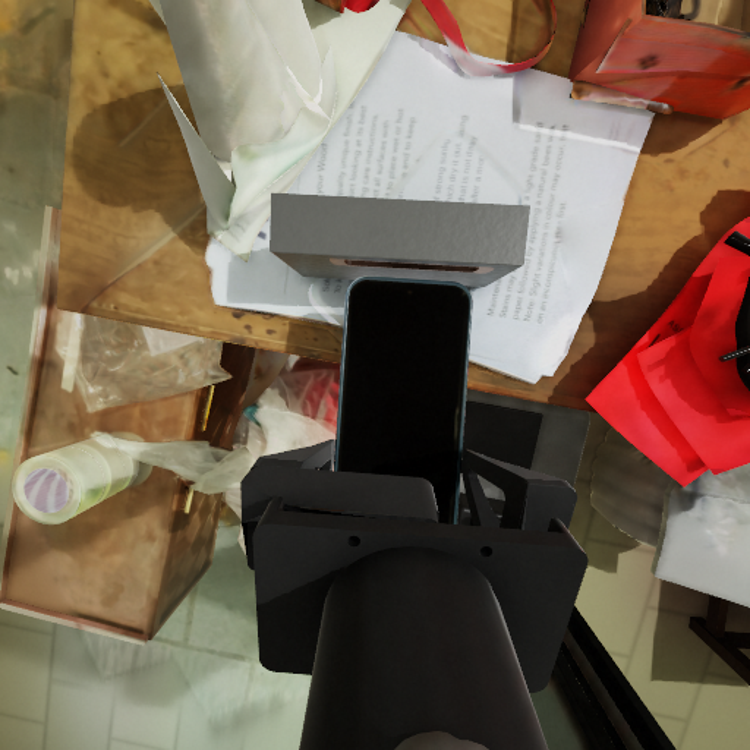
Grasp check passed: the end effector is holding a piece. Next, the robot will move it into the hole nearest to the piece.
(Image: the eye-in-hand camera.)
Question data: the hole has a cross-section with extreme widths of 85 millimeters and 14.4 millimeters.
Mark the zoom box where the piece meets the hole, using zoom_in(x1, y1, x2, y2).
zoom_in(220, 170, 530, 480)
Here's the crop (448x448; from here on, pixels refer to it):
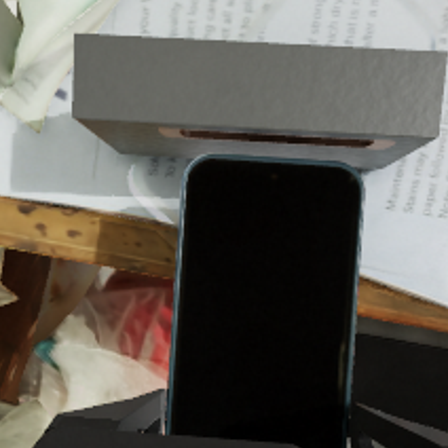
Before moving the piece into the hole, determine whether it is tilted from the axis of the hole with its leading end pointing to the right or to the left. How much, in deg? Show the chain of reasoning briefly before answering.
Leading end at [274, 158]
50 mm back along its center line: [266, 270]
If it were straight, that would be at [265, 270]
The difference has a component of 0.7 px to the right
At about 2.22 px/mm, that's 0.7 / 2.22 = 0.3 mm
Its tail end leans asin(0.3 / 50) = 0° that way
Answer: 0°
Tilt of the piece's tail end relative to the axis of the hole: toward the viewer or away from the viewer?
Toward
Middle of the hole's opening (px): [275, 138]
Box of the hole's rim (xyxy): [180, 129, 372, 147]
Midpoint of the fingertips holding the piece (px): [257, 409]
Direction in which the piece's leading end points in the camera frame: [0.07, -1.00, -0.01]
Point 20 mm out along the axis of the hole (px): [271, 184]
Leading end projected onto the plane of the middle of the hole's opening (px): [275, 138]
